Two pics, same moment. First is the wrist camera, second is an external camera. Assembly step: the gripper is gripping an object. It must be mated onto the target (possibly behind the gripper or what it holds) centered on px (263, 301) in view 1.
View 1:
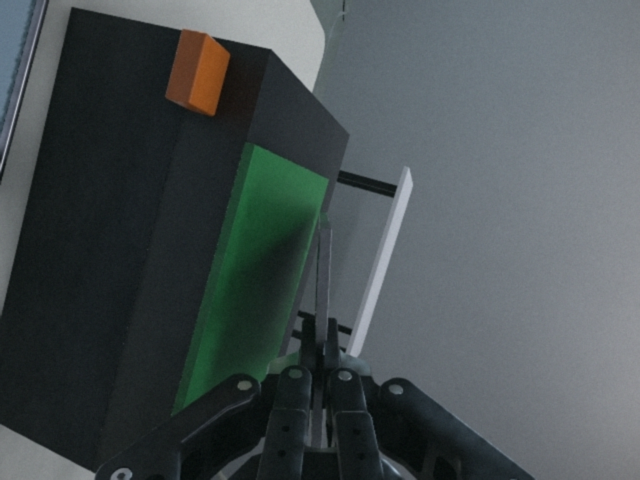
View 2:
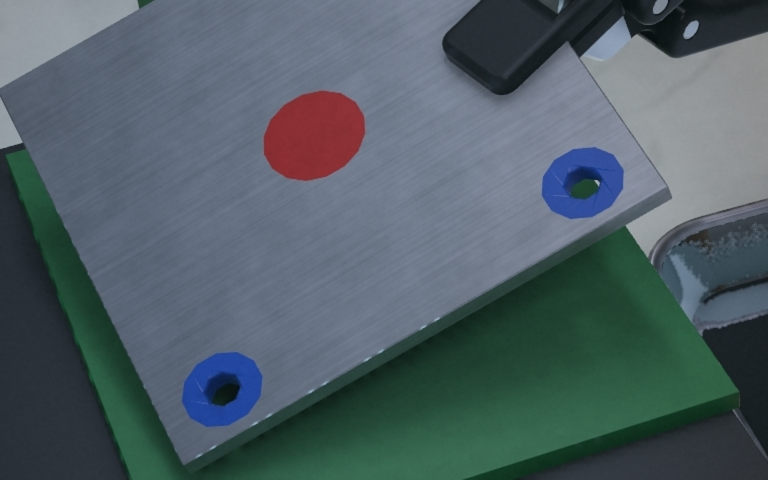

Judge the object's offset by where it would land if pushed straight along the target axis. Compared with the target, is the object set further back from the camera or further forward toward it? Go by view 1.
Further back
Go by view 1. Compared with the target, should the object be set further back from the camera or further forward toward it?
Further forward
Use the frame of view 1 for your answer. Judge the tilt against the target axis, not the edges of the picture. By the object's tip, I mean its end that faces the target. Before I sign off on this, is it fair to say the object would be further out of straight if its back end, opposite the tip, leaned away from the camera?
Yes
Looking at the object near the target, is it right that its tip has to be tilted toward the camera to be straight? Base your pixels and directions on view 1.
No
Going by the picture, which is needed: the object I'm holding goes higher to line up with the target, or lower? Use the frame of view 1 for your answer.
higher
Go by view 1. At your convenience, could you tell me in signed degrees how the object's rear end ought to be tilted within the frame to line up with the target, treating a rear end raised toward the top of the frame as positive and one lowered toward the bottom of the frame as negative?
-18°
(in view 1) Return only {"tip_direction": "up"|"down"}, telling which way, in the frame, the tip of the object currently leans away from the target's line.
{"tip_direction": "down"}
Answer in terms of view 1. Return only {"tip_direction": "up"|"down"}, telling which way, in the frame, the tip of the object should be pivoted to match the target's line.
{"tip_direction": "up"}
